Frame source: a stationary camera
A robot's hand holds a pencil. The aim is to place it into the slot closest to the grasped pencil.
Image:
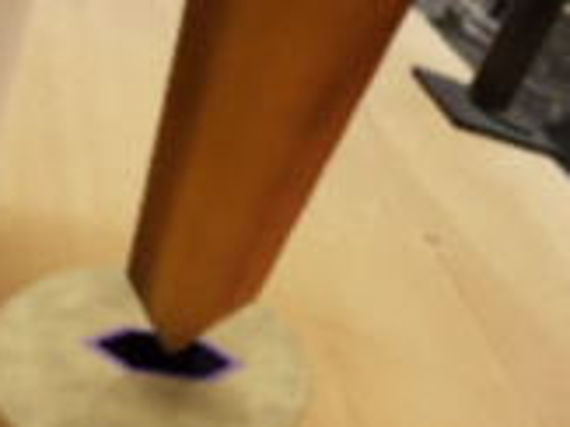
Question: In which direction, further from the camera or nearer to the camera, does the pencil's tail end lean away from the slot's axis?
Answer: nearer
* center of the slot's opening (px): (167, 354)
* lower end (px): (169, 353)
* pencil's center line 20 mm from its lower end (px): (203, 262)
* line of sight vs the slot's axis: 45°
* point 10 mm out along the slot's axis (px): (185, 291)
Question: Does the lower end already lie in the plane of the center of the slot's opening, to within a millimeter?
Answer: yes
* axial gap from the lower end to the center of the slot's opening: 0.5 mm
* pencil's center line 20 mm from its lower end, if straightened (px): (210, 217)
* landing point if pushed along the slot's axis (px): (168, 355)
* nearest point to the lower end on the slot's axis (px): (167, 351)
